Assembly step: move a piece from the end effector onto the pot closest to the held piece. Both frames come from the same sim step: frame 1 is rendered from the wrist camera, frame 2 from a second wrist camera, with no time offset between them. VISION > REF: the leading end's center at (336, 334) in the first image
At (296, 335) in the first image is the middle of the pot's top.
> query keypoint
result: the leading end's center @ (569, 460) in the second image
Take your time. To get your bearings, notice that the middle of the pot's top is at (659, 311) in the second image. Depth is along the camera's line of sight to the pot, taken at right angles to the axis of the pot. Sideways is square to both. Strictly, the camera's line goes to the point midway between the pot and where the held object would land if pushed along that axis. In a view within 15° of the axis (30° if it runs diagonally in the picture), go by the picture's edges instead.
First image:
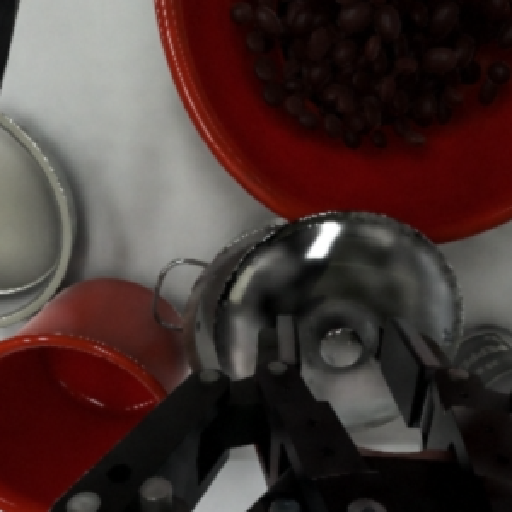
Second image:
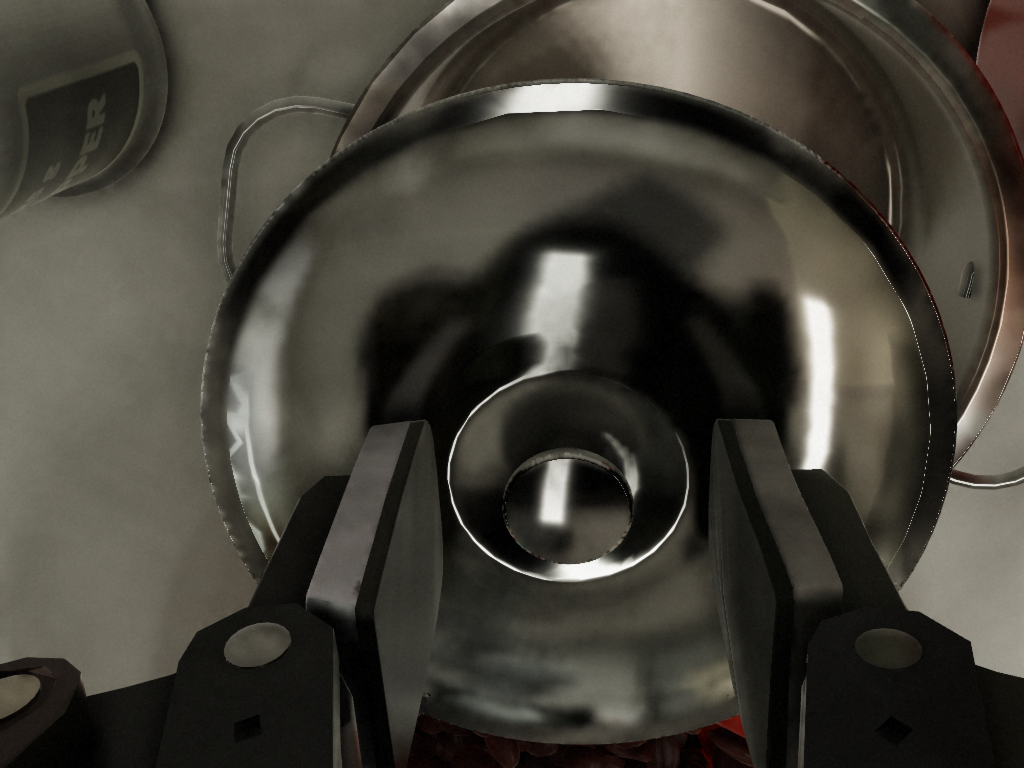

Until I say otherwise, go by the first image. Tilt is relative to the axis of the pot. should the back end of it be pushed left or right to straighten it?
right

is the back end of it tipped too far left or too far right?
left

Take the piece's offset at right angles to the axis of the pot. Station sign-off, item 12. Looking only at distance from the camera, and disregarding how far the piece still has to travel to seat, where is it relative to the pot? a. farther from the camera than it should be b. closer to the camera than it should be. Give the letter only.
b

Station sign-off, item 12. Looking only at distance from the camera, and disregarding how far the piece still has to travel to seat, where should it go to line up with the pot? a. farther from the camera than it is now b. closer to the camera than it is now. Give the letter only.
a

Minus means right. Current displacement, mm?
-15.1 mm

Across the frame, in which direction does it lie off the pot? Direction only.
right
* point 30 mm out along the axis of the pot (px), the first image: (305, 370)
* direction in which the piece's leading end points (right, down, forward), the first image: [0.03, -0.41, 0.91]
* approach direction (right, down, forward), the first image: [0.01, -0.41, 0.91]
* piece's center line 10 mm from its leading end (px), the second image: (568, 503)
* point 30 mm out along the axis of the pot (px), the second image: (669, 411)
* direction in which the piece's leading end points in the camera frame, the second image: [0.07, -0.43, 0.90]
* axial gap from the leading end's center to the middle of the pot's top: 21.8 mm
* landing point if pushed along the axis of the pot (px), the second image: (575, 384)
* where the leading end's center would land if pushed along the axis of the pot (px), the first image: (326, 312)

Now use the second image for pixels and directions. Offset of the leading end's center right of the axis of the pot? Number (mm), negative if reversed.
-11.8
